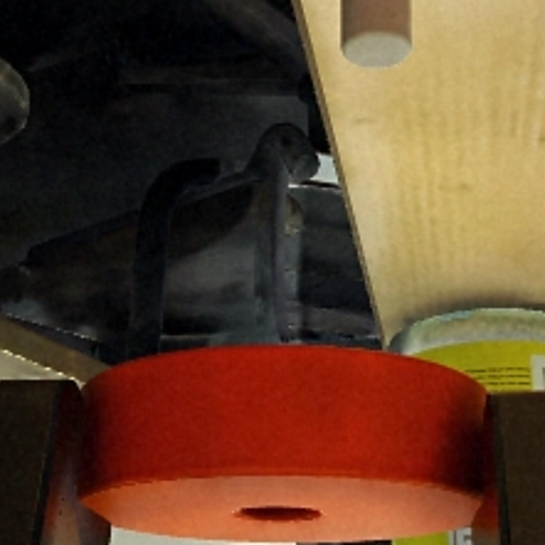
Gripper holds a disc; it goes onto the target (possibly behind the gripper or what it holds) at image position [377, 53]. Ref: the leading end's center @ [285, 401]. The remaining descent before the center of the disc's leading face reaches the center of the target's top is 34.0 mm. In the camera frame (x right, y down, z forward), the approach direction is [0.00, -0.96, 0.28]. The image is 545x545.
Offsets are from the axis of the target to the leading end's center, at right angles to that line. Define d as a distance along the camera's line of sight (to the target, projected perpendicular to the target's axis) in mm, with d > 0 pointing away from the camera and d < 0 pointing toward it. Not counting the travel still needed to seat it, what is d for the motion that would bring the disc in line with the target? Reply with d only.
-2

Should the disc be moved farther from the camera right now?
No

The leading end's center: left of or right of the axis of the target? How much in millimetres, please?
9 mm left
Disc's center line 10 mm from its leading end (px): [283, 512]
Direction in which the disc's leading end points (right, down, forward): [0.01, -0.96, 0.29]
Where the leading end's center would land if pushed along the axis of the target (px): [286, 62]
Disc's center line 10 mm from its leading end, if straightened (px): [284, 512]
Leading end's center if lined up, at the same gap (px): [383, 396]
